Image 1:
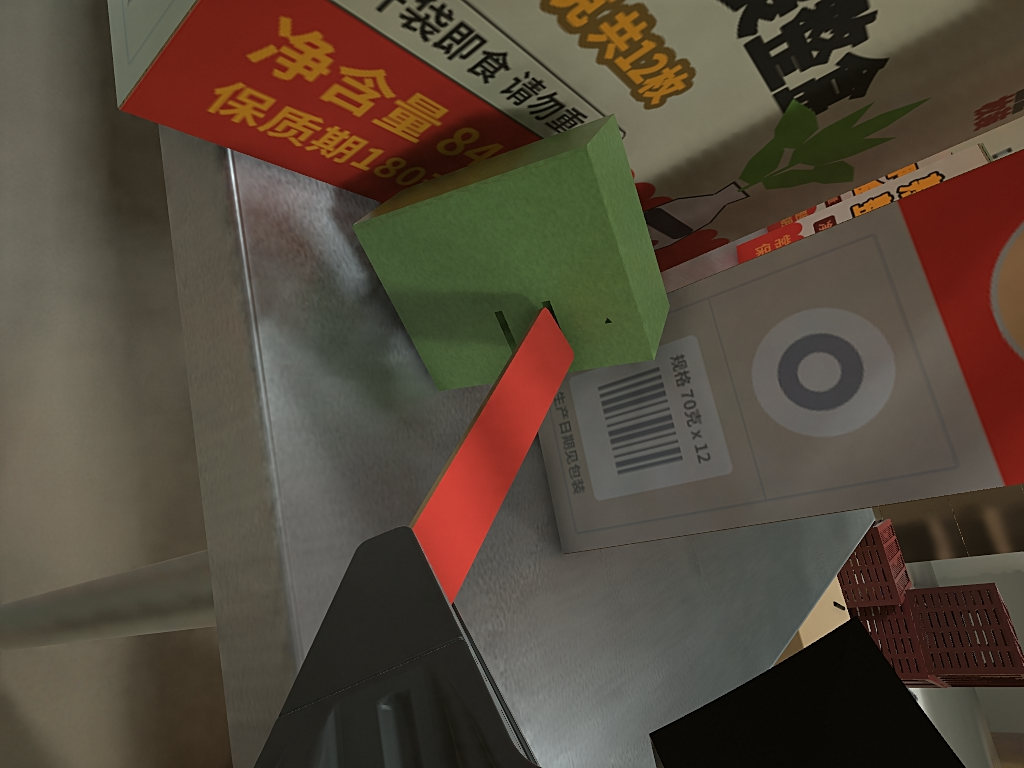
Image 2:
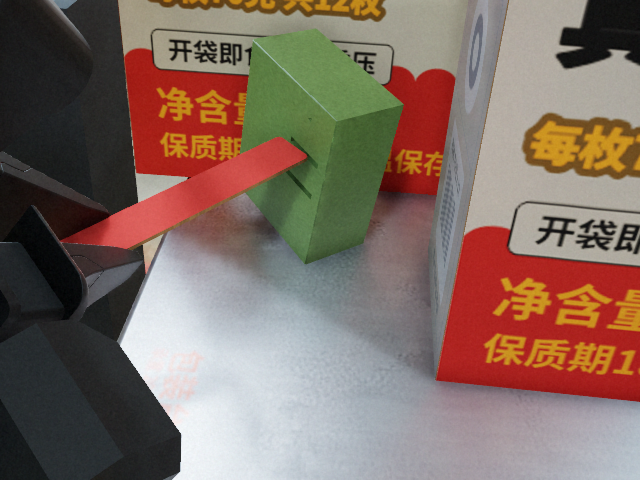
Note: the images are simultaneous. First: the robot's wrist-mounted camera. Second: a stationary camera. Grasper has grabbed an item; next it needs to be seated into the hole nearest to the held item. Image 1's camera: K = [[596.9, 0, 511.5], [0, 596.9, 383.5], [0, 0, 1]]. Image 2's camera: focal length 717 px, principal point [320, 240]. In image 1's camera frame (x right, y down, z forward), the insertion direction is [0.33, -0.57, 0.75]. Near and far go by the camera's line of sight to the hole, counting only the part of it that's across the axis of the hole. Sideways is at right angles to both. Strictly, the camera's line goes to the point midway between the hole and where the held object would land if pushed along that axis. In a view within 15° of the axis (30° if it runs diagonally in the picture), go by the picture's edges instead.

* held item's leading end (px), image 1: [558, 330]
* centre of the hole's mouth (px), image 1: [556, 330]
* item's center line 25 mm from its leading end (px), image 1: [526, 390]
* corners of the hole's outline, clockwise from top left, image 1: [541, 302], [549, 300], [571, 357], [563, 358]
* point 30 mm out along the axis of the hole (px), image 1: [524, 389]
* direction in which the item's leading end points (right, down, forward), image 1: [0.39, -0.68, 0.63]
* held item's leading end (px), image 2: [294, 147]
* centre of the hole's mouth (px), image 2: [304, 152]
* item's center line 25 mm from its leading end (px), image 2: [243, 172]
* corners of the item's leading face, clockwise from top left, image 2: [279, 135], [309, 156], [309, 159], [279, 139]
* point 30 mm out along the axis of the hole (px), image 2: [239, 170]
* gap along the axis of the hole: 4 mm
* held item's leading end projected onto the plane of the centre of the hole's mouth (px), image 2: [302, 145]
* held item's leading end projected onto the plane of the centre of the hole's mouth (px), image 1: [562, 323]
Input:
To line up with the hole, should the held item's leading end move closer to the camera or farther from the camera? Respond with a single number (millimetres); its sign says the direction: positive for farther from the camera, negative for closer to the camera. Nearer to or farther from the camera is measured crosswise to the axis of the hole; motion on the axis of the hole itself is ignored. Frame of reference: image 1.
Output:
3
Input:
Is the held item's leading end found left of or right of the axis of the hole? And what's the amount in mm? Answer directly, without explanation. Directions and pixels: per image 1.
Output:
0 mm
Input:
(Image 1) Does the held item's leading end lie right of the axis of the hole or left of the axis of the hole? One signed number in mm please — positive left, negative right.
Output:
0
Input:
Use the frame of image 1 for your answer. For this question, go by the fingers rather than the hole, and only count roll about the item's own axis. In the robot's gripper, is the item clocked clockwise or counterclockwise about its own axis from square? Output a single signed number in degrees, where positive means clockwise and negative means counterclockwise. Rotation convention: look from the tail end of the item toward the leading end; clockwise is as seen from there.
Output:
-19
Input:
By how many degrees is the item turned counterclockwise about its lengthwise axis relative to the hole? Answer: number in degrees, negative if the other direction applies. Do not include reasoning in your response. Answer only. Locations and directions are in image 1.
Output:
6
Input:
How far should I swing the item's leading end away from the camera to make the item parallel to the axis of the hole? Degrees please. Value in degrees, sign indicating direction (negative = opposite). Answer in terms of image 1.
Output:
10
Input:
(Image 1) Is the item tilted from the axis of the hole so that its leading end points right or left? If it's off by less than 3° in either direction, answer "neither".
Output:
neither
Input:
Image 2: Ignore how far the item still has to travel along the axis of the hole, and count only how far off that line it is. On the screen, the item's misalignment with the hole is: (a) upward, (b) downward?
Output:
(a) upward
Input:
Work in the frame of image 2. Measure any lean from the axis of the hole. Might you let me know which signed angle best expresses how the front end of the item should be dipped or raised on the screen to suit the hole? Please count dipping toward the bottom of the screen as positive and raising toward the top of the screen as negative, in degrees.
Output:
+10°
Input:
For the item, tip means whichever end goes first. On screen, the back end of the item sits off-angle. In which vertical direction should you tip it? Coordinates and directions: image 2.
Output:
Up
